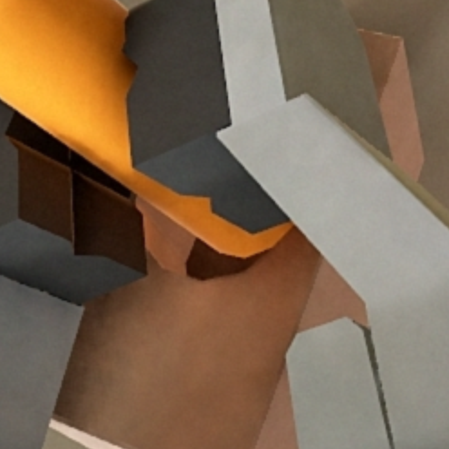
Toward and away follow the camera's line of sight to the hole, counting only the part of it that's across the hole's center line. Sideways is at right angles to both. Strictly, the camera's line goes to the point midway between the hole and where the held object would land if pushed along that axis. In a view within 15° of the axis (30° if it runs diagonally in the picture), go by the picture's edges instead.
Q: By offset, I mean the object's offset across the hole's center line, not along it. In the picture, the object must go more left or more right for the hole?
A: More left
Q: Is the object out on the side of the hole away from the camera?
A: No
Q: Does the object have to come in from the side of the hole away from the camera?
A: No
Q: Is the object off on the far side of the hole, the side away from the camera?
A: No
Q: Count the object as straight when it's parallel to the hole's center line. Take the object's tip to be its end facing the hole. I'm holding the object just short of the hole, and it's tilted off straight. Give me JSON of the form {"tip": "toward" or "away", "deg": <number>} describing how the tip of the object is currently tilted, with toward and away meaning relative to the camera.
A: {"tip": "toward", "deg": 16}
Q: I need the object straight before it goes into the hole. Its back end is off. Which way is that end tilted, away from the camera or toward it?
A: Away from the camera.
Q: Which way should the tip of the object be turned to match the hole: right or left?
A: Left
